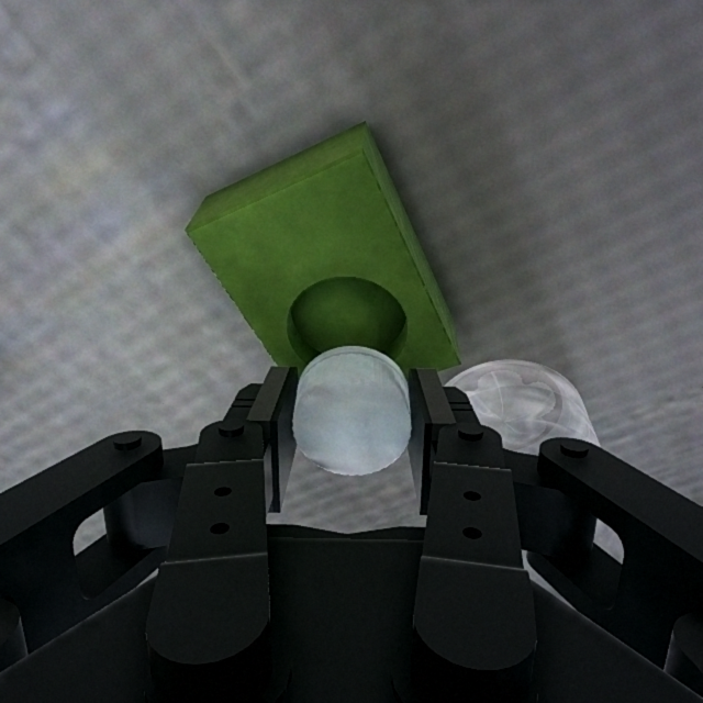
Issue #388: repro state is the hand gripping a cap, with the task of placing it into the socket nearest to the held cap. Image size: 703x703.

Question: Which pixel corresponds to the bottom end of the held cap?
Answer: (352, 395)
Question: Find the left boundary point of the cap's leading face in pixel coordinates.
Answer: (296, 391)
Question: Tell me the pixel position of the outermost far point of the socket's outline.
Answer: (343, 378)
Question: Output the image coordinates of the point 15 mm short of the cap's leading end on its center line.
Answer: (351, 428)
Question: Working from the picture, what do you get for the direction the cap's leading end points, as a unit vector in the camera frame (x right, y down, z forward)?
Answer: [0.03, -0.48, 0.88]
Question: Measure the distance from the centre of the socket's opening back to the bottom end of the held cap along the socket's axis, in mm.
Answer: 21 mm
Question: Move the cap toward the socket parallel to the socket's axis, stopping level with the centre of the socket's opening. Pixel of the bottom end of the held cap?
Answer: (356, 349)
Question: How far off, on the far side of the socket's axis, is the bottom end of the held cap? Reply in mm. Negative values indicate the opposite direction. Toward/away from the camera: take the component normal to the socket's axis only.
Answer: +7
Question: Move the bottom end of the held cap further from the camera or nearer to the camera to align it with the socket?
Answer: nearer
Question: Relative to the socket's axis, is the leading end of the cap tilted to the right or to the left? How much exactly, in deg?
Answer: 0 degrees
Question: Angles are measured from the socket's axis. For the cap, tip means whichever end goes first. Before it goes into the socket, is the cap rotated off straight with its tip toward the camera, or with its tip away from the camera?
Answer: It's rotated with its tip away from the camera.
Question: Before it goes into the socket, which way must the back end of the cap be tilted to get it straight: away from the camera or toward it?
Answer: The back end must be tilted 8° away from the camera.
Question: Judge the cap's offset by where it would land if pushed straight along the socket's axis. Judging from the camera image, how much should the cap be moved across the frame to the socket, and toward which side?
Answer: 3 mm toward the left
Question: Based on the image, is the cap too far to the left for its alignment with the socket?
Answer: No
